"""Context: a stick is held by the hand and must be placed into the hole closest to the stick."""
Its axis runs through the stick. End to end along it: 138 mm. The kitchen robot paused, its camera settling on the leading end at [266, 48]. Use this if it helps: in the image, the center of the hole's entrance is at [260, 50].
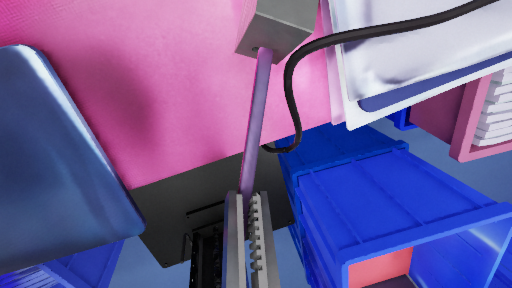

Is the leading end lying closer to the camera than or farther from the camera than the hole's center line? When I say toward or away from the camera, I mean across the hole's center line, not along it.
closer
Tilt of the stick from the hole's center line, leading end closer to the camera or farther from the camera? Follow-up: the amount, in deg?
12° closer
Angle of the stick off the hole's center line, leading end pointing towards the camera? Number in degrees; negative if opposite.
+12
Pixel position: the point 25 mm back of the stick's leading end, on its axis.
[258, 101]
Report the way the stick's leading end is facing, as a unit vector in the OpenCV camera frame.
[0.15, -0.98, -0.14]
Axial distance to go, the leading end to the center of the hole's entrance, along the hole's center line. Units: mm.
2.0 mm
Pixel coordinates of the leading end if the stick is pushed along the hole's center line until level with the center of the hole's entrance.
[266, 44]
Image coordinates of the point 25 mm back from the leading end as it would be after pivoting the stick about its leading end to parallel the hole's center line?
[257, 99]
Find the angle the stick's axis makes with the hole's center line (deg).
12
